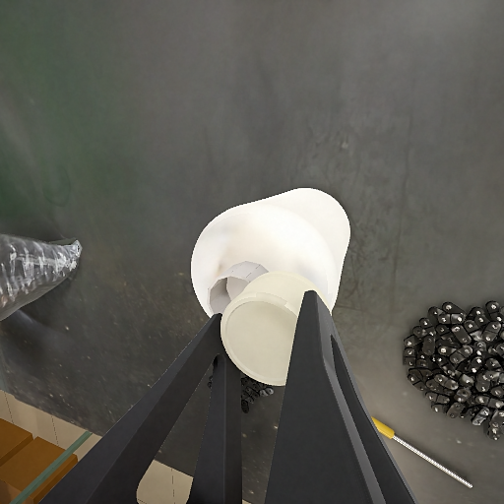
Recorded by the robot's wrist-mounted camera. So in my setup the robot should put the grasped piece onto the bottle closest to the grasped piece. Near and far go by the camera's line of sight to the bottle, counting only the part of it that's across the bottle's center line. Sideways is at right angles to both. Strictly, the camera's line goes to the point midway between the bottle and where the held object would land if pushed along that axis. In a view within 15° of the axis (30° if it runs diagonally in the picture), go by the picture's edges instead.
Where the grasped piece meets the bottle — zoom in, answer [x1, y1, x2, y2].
[160, 140, 470, 450]
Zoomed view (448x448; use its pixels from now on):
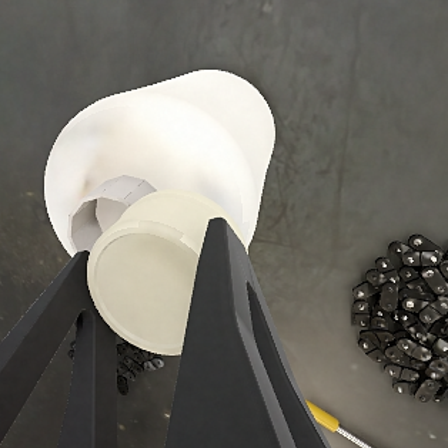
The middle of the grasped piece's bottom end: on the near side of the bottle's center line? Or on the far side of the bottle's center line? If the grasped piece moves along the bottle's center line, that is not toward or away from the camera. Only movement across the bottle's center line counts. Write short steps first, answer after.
Leading end at (180, 251), bottle at (108, 237)
Gap along the axis ≈ 7.9 mm
Pushed straight on, it lands at (186, 240)
Its miss has a component of 45.7 px to the near side
Scale that way ≈ 2.57 px/mm
Offset = 45.7 / 2.57 = 17.8 mm
Final answer: near side
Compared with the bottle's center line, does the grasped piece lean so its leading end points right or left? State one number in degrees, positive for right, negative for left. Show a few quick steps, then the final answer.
Leading end at (180, 251)
20 mm back along its center line: (157, 282)
If it were straight, that would be at (161, 286)
The difference has a component of 5.9 px left
At about 3.95 px/mm, that's 5.9 / 3.95 = 1.5 mm
Its back end leans asin(1.5 / 20) = 4° that way, so its leading end points right
Final answer: 4
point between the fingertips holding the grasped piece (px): (155, 247)
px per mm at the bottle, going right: 2.9
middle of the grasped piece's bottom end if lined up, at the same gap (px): (98, 247)
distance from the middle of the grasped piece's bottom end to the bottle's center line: 27.6 mm
